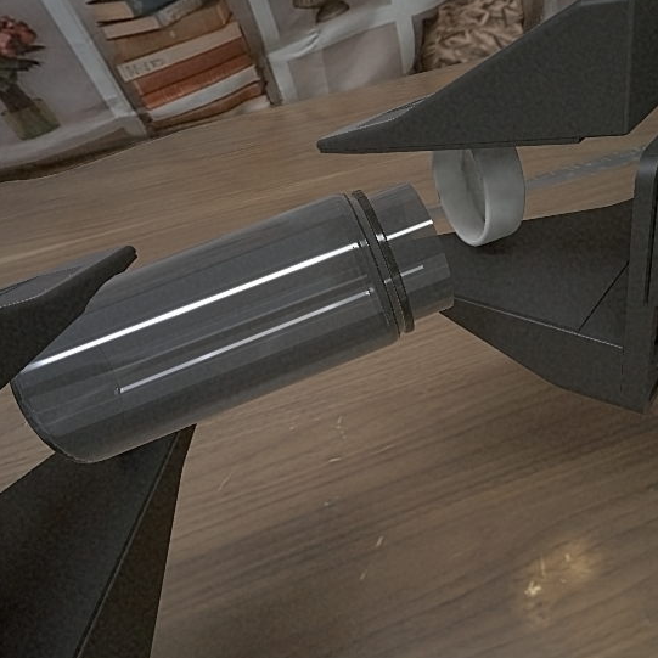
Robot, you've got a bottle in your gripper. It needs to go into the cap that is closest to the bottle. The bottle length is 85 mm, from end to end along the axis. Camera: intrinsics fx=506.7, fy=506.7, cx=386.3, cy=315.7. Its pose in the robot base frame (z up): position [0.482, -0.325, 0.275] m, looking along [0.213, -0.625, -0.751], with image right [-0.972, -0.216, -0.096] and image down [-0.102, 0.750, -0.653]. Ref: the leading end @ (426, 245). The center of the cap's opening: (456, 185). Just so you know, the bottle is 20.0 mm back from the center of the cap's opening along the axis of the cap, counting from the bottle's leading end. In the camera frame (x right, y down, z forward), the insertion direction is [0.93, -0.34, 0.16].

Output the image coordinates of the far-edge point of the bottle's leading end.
(415, 246)
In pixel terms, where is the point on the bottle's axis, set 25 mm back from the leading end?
(324, 285)
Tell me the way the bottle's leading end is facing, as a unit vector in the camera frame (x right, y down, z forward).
[0.93, -0.37, 0.07]
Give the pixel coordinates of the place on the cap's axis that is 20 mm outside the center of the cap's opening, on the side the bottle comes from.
(389, 207)
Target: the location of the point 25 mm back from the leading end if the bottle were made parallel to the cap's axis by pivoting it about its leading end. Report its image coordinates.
(323, 281)
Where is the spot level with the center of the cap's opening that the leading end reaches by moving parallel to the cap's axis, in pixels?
(504, 218)
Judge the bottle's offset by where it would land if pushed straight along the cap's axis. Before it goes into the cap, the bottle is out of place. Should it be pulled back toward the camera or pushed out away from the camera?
Pushed out
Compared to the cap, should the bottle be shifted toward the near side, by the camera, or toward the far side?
Toward the far side, 22.9 mm.
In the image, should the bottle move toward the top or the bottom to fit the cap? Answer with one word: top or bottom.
top
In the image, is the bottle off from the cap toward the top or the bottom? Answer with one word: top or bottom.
bottom
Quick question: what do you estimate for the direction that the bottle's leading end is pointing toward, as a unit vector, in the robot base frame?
[-0.85, -0.52, 0.10]
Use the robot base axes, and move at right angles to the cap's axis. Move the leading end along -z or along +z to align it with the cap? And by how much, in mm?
-z, 5.9 mm
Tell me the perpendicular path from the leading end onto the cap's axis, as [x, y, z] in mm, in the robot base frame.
[13.9, -20.8, -5.9]
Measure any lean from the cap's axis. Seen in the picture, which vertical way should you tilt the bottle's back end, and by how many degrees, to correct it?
Up, 2.2°
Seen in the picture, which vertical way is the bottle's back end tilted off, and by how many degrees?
Down, 2.2°
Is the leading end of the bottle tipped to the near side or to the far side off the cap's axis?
Near side
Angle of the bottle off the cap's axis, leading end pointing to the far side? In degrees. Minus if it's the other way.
-5.2
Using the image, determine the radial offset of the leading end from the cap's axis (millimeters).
25.7 mm
